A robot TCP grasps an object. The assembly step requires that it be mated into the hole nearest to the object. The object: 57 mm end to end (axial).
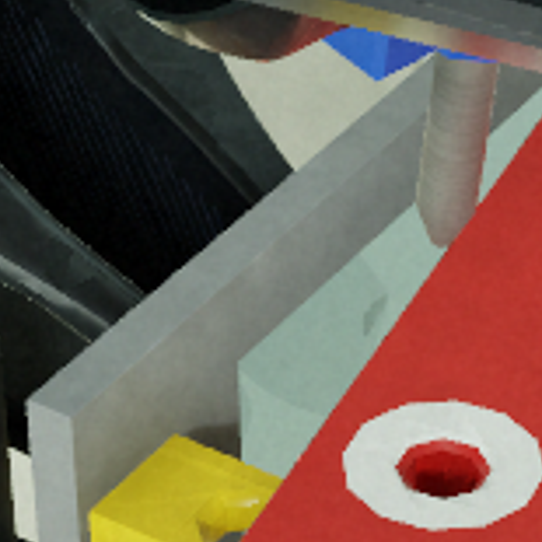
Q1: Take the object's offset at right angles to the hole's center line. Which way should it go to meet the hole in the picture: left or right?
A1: Right
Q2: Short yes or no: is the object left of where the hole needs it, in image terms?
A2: Yes
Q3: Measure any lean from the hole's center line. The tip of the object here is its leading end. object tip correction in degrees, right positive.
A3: 5
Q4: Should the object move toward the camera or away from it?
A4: toward
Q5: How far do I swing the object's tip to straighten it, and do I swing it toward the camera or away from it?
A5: 7°, toward the camera
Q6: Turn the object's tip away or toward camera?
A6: toward
